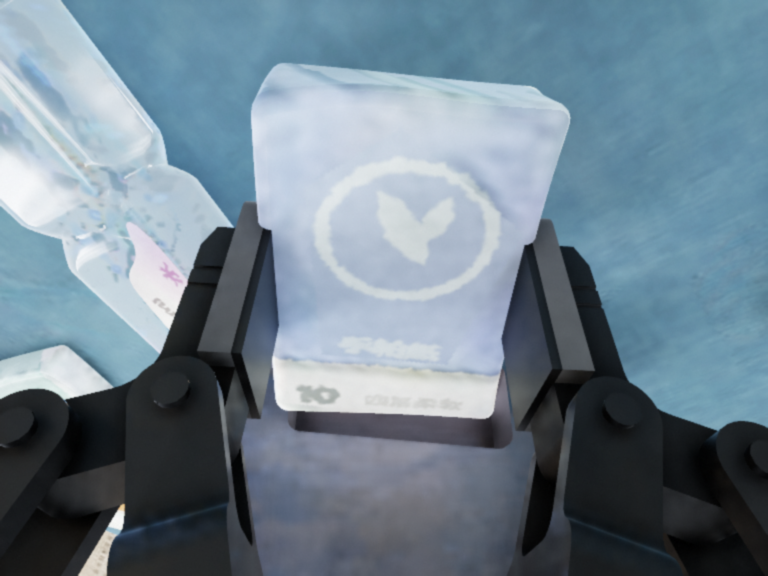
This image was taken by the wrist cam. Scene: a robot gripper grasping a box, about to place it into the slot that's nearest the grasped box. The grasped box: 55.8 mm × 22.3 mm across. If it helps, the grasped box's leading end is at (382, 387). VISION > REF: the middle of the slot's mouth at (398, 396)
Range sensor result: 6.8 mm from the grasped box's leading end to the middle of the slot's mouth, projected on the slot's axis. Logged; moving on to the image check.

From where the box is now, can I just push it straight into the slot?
No. Tilt the box's back end 6.4 degrees to the near side, pivoting on its leading end. Roll it 2.1 degrees clockwise, as seen from its back end. Shift the box 4.4 mm right and 2.7 mm to the far side. Then guide it straight in.
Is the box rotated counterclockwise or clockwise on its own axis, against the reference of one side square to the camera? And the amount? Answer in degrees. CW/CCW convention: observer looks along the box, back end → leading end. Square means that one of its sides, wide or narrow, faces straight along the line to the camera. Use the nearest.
Counterclockwise, 2.7 degrees
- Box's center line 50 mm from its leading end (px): (396, 213)
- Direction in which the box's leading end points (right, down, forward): [-0.06, 0.82, 0.57]
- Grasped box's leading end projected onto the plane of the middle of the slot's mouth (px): (380, 402)
